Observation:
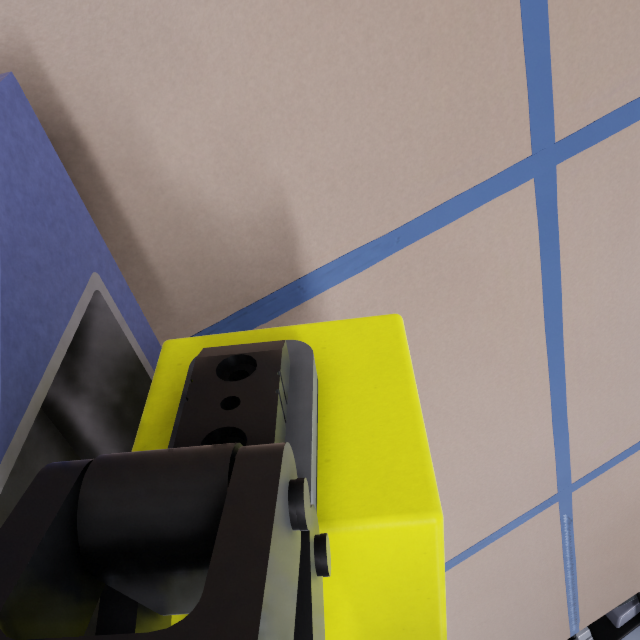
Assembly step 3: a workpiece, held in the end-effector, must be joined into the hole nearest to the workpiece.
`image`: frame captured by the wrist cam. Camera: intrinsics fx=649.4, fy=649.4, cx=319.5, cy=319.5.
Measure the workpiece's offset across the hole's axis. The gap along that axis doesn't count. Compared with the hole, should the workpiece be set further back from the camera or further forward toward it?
Further forward
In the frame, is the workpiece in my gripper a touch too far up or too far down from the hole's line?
down
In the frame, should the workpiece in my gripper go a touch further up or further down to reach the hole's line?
up
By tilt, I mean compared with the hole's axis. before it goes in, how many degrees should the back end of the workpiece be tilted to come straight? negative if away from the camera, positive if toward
+7°
